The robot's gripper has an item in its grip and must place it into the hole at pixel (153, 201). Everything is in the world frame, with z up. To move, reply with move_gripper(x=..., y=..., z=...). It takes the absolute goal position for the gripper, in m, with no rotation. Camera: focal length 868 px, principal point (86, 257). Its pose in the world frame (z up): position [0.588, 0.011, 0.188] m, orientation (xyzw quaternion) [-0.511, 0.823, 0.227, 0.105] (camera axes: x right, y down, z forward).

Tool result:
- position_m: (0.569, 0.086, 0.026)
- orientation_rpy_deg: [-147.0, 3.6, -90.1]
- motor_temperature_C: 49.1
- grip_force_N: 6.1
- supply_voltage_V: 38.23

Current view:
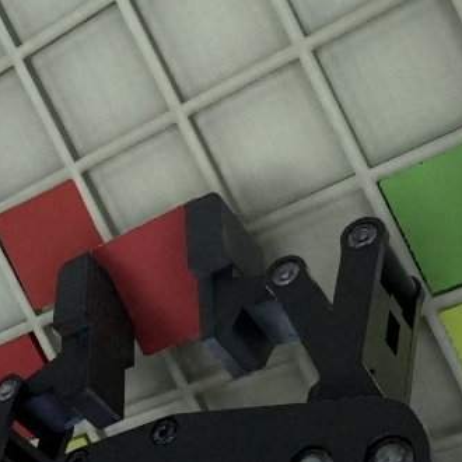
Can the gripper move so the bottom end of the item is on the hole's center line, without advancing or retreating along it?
move_gripper(x=0.585, y=0.088, z=0.026)
